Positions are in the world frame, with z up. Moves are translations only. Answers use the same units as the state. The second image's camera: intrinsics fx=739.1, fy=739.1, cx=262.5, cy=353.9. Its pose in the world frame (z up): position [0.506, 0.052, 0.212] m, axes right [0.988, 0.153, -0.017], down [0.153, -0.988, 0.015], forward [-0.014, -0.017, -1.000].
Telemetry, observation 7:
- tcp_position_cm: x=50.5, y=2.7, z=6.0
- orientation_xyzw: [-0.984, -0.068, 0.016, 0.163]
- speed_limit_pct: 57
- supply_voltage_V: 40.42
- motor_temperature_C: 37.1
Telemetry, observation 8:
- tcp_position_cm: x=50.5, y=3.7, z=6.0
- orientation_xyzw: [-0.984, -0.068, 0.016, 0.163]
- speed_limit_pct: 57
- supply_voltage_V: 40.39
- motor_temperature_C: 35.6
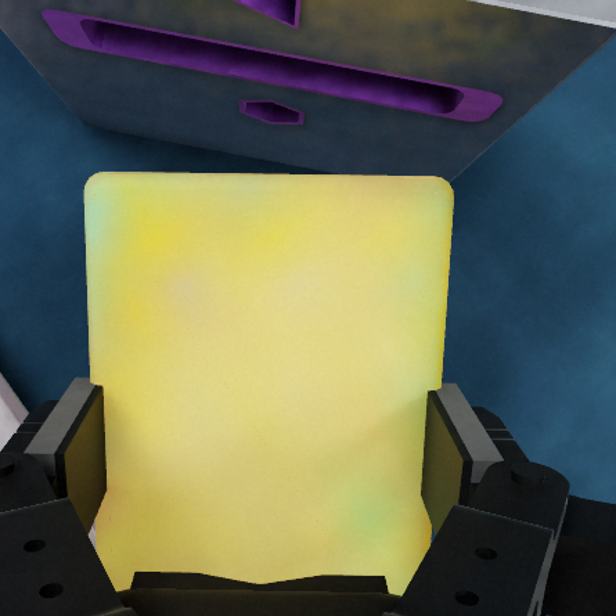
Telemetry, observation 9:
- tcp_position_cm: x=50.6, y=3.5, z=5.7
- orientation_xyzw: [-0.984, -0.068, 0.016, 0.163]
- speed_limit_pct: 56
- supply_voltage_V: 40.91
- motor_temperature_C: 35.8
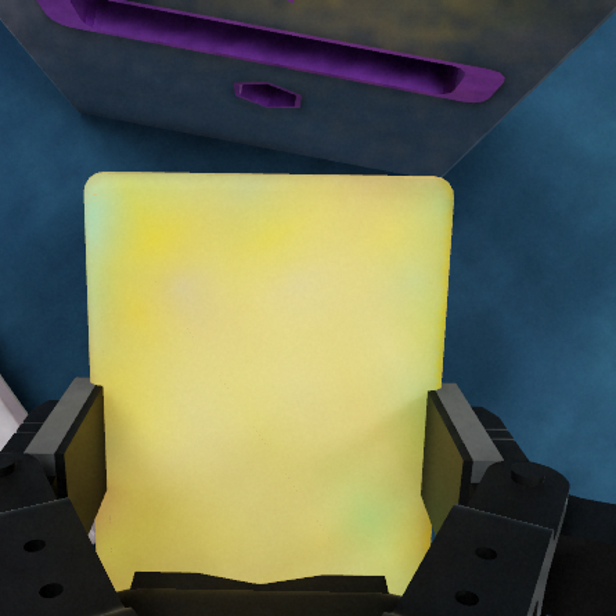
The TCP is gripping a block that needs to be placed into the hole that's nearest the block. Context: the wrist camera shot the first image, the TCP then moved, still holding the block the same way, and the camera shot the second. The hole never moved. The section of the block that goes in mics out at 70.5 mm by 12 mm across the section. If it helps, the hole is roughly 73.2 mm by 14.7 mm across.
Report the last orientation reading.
[-0.984, -0.068, 0.016, 0.163]
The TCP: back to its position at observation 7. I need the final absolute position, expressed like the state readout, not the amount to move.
x=50.5, y=2.7, z=6.0
